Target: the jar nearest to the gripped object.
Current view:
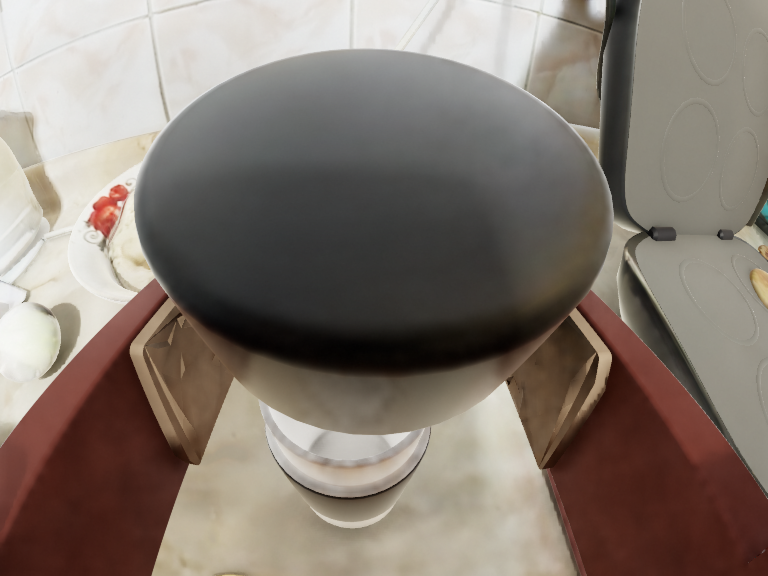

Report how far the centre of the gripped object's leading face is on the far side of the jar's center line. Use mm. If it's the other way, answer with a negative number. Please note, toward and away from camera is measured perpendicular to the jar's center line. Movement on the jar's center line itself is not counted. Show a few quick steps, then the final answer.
Bottom at [371, 258], jar at [345, 379]
Gap along the axis ≈ 38.7 mm
Pushed straight on, it lands at [366, 387]
Its miss has a component of 7.9 px nearer to the camera
Scale that way ≈ 3.79 px/mm
Offset = 7.9 / 3.79 = 2.1 mm
Answer: -2.1
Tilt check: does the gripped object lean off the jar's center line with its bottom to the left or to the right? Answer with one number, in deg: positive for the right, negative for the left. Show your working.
Bottom at [371, 258]
20 mm back along its center line: [377, 139]
If it were straight, that would be at [377, 125]
The difference has a component of 0.8 px to the left
At about 9.26 px/mm, that's 0.8 / 9.26 = 0.1 mm
Its tail end leans asin(0.1 / 20) = 0° that way
Answer: 0
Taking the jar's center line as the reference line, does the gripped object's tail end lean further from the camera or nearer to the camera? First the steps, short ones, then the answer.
If it were straight, the gripped object would be seen about 49° from end-on
It's seen about 39° from end-on
Its tail end leans 49 - 39 = 10° nearer to the camera, so its bottom points further from the camera
Answer: Nearer
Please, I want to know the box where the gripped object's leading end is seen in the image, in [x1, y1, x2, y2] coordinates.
[202, 156, 536, 436]
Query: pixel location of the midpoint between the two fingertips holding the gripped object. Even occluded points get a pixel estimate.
[371, 278]
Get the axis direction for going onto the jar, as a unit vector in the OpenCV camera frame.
[-0.05, 0.69, 0.72]
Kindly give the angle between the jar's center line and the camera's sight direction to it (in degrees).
29
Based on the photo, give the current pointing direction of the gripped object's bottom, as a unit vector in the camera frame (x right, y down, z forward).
[-0.06, 0.56, 0.83]
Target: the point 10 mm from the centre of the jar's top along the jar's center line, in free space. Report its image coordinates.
[343, 356]
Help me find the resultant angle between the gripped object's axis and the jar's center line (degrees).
10
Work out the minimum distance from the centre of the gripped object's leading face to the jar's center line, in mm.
5.2
